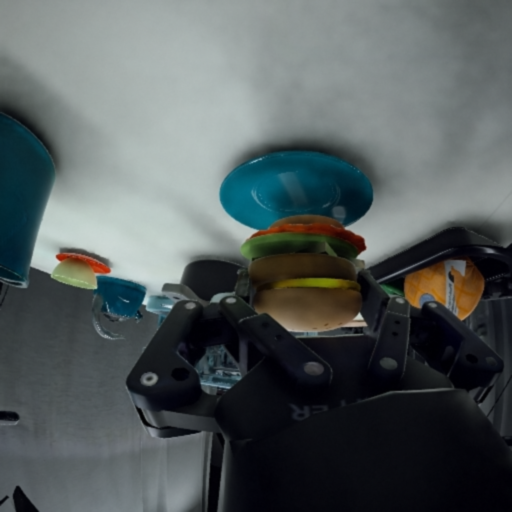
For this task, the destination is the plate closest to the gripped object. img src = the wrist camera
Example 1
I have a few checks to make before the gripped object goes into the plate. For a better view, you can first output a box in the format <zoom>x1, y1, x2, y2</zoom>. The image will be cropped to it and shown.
<zoom>180, 100, 460, 380</zoom>
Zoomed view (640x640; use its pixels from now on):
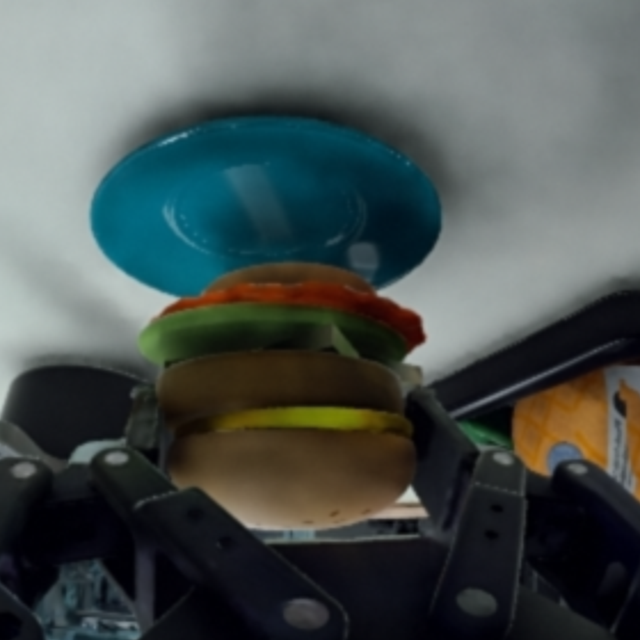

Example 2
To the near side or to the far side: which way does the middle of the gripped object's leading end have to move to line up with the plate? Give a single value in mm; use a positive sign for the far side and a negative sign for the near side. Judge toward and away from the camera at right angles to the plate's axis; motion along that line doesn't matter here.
-12

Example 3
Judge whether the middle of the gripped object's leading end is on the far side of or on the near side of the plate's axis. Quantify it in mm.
Far side, 12 mm

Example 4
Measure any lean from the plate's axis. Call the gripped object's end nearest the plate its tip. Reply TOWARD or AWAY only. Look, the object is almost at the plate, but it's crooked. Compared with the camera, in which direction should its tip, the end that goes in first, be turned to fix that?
AWAY

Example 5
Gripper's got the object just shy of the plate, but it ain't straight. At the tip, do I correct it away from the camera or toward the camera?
Away

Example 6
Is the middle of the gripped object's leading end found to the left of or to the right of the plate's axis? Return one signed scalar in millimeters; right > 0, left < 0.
7

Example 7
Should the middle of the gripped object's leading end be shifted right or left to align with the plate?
Left

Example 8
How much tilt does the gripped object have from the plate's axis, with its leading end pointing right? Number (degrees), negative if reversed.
-1

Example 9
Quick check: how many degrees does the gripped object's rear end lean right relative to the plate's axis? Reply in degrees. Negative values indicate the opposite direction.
1

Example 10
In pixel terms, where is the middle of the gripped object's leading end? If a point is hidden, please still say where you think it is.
(288, 294)

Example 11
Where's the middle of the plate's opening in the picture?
(265, 239)

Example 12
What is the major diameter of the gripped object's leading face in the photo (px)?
169 px

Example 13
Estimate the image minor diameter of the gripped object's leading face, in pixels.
63 px

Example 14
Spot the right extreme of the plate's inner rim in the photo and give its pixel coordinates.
(428, 241)

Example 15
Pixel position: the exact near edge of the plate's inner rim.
(258, 129)

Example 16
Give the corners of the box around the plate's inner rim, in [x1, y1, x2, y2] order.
[98, 130, 432, 308]

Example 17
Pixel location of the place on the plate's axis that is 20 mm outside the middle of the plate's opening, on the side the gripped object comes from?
(265, 303)

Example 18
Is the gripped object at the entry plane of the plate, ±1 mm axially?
No

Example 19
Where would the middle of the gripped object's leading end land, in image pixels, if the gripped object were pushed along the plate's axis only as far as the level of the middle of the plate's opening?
(288, 259)
